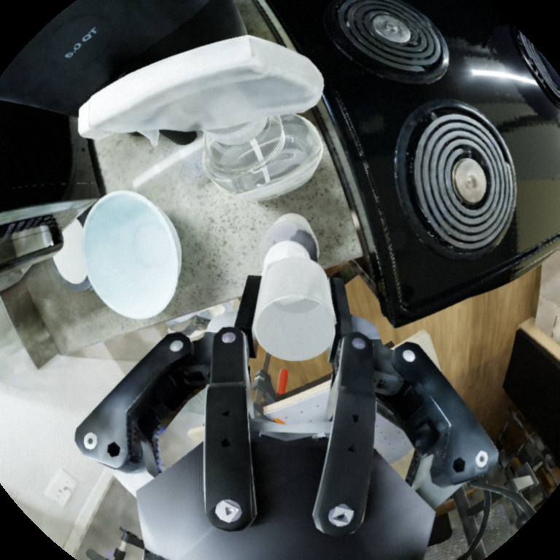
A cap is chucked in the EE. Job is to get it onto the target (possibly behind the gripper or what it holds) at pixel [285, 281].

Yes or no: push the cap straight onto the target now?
No. Swing the cap's back end 5 deg nearer to the camera, pivoting on its leading end. Shift the cap 6.0 mm to the left. Then guide it straight on.
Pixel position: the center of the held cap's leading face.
[295, 287]
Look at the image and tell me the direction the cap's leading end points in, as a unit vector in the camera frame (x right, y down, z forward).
[0.07, -0.41, 0.91]
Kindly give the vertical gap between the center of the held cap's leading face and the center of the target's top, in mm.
4.4
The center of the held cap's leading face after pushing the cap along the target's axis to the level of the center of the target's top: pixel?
[295, 284]
